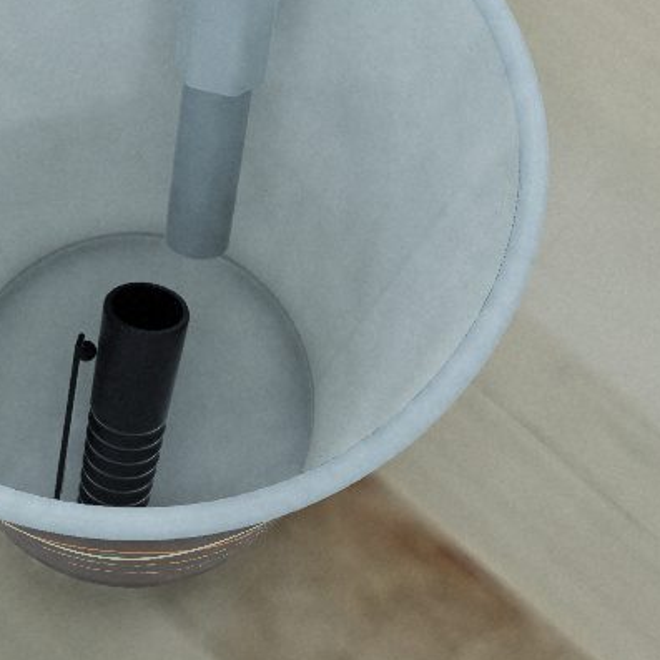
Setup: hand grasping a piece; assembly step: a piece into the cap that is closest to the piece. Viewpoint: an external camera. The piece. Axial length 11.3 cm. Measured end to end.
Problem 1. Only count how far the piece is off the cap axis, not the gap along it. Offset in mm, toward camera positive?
-2 mm

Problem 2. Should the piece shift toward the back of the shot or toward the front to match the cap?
Toward the front

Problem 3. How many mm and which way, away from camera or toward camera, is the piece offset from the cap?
2 mm away from the camera.

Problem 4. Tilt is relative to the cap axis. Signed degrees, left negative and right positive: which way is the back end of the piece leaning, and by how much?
-2.7°

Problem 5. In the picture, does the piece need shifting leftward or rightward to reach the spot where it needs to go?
It needs shifting leftward.

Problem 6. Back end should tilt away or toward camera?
away

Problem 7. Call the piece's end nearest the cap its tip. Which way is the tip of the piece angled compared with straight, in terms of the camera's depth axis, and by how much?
Away from the camera, 4.2°
